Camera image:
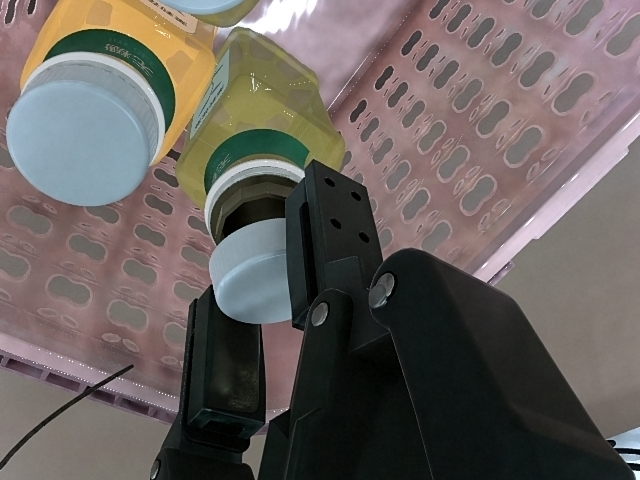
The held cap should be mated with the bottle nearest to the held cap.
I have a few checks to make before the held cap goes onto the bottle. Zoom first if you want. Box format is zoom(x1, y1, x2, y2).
zoom(160, 150, 390, 380)
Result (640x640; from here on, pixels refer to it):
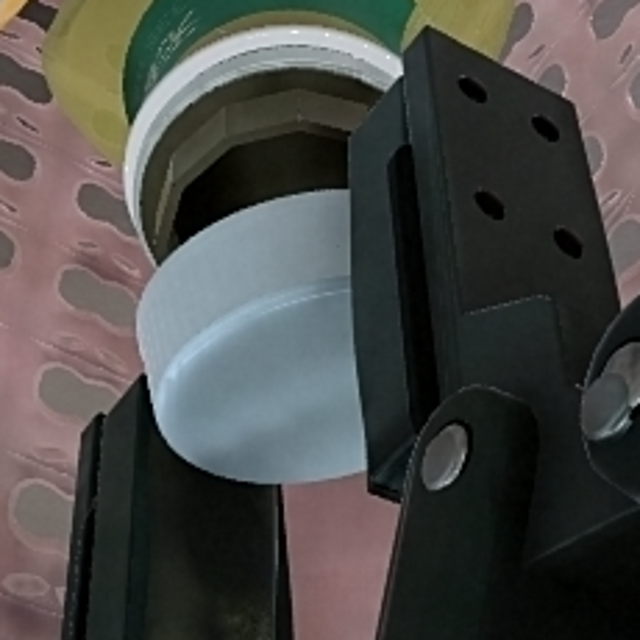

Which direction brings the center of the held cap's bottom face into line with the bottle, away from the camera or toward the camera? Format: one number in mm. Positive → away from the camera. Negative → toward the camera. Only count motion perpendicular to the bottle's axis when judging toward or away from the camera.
-2.1

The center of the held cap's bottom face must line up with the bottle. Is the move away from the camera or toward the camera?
Toward

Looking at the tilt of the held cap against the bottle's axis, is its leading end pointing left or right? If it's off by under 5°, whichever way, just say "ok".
Left

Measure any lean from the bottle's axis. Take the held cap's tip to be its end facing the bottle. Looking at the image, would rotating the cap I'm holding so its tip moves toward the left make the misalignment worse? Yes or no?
Yes

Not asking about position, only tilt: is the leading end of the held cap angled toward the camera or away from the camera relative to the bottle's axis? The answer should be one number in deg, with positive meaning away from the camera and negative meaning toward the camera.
-19

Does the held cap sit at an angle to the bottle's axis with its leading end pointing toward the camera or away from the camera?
Toward

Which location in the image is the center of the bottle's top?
(298, 246)

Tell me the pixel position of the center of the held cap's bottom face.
(308, 302)

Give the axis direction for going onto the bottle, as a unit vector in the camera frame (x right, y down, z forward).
[-0.13, -0.54, 0.83]

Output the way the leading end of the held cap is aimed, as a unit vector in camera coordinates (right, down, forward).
[-0.25, -0.76, 0.60]

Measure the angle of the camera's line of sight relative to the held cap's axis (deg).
54°

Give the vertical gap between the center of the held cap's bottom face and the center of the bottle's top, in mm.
8.8 mm

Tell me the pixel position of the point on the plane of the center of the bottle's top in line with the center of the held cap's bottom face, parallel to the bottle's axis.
(304, 260)
